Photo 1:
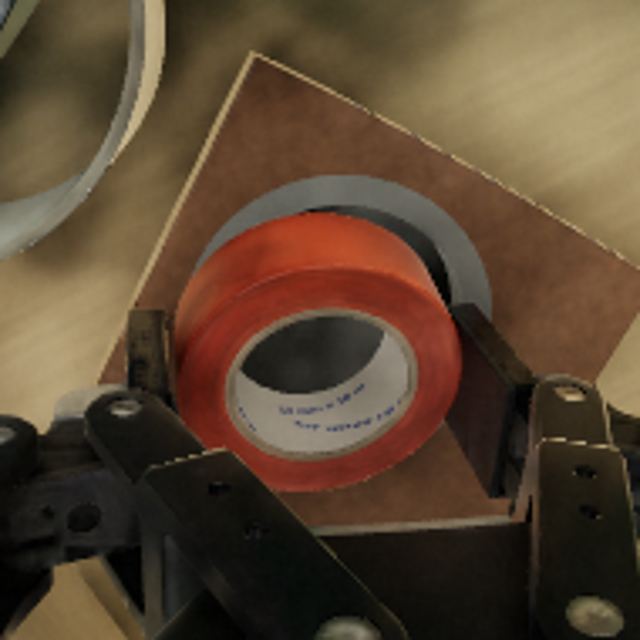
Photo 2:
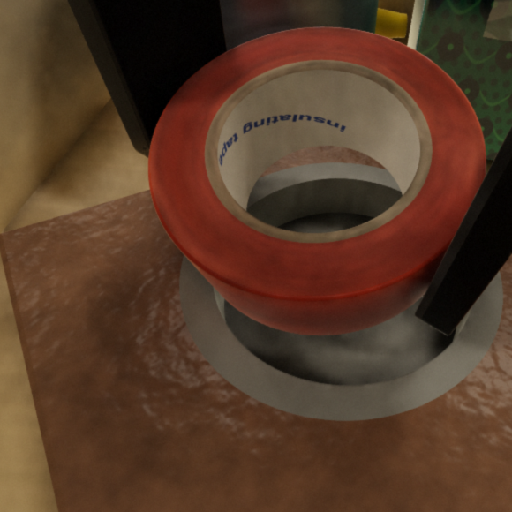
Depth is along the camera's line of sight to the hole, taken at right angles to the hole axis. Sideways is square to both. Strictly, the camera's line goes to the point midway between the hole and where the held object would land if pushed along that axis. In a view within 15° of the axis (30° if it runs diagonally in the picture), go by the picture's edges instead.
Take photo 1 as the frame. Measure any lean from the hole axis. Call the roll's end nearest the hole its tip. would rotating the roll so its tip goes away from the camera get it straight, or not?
yes
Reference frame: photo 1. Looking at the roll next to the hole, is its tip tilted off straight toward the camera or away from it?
Its tip is tilted off toward the camera.
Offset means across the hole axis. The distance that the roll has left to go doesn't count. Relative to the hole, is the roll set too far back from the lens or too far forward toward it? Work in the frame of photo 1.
Too far forward toward the lens, 6 mm.
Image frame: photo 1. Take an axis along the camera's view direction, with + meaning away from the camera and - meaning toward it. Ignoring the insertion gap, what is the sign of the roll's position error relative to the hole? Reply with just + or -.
-
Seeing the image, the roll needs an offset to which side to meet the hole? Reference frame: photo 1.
The right
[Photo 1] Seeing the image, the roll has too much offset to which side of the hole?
The left
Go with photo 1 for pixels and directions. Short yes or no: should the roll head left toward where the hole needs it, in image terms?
No
